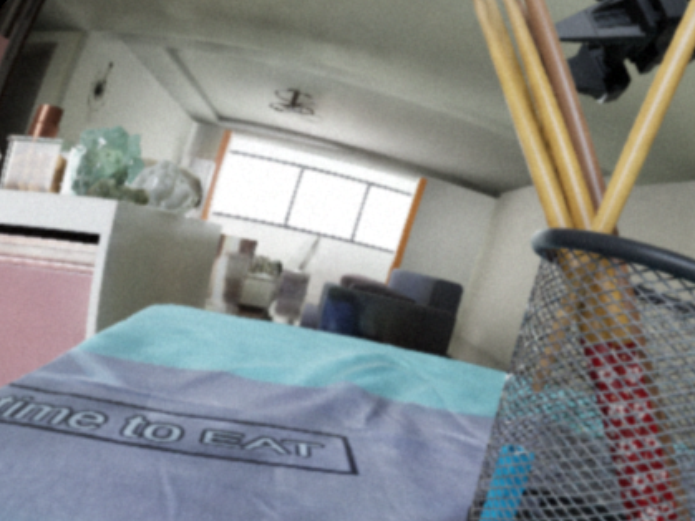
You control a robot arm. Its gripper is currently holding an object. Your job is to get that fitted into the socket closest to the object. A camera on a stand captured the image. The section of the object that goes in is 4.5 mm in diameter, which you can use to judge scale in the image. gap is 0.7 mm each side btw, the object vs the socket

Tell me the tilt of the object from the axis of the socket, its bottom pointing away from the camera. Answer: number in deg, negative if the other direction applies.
+0.2
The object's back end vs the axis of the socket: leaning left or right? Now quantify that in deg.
Right, 3.8°
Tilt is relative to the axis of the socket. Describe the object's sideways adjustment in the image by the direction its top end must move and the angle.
Left, 3.8°
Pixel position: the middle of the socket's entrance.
(518, 450)
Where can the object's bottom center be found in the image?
(535, 392)
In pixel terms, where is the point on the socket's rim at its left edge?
(508, 447)
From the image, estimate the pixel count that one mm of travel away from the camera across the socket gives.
0.9
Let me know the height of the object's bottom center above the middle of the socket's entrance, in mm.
18.1 mm
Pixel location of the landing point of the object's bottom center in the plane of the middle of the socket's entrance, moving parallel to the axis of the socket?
(516, 450)
